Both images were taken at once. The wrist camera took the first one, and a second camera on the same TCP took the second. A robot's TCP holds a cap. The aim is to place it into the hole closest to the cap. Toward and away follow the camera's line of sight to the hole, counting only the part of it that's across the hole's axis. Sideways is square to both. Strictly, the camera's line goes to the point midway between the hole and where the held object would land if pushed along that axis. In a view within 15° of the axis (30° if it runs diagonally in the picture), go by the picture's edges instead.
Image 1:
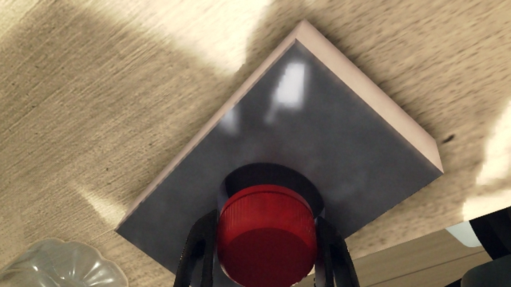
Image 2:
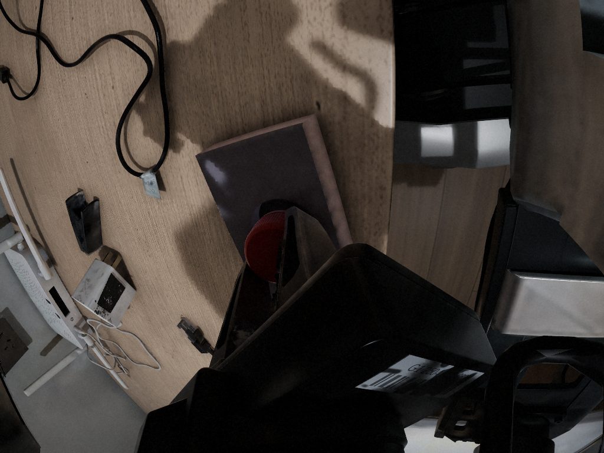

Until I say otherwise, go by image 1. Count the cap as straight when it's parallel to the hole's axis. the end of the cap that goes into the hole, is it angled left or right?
left

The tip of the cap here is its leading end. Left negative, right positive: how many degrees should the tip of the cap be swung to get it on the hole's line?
11°

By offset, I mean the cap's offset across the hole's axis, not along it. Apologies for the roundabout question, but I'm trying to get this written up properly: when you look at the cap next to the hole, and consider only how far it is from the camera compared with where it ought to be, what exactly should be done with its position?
Move it closer to the camera

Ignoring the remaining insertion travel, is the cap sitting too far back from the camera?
Yes.
